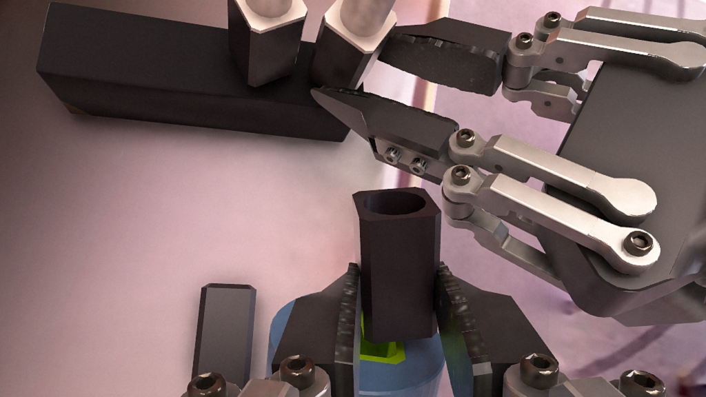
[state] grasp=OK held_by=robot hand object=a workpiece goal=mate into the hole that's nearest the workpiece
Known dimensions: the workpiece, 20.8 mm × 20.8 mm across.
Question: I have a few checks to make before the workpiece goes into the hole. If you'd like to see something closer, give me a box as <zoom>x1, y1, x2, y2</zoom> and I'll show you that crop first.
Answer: <zoom>250, 127, 520, 397</zoom>
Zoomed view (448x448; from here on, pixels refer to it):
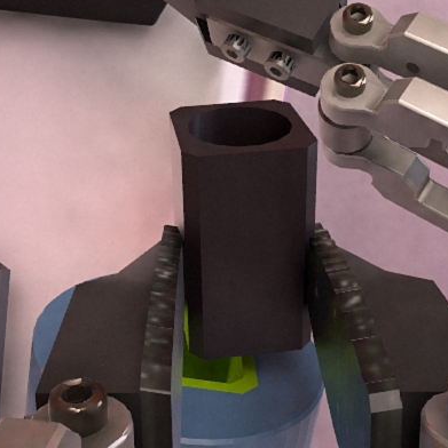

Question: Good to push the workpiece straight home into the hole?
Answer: Not yet. Swing the workpiece's rear end 9 degrees right and 8 degrees away from the camera, pivoting on its leading end. Twist it 8 degrees clockwise, as seen from its rear end. Move the workpiece 1.03 cm left. Then guide it straight in.

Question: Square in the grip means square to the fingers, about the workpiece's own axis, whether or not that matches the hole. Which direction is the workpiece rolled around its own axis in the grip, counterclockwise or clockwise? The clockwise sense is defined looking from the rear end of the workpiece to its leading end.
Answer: counterclockwise

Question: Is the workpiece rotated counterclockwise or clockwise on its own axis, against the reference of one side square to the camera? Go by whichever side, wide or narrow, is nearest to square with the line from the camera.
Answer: counterclockwise
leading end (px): (240, 325)
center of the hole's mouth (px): (180, 340)
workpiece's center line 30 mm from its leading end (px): (239, 174)
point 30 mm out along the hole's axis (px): (204, 187)
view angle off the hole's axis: 58 degrees
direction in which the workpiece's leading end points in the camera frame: [0.04, 0.93, 0.37]
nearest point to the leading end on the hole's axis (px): (184, 314)
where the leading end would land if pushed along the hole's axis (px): (236, 351)
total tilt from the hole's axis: 12 degrees
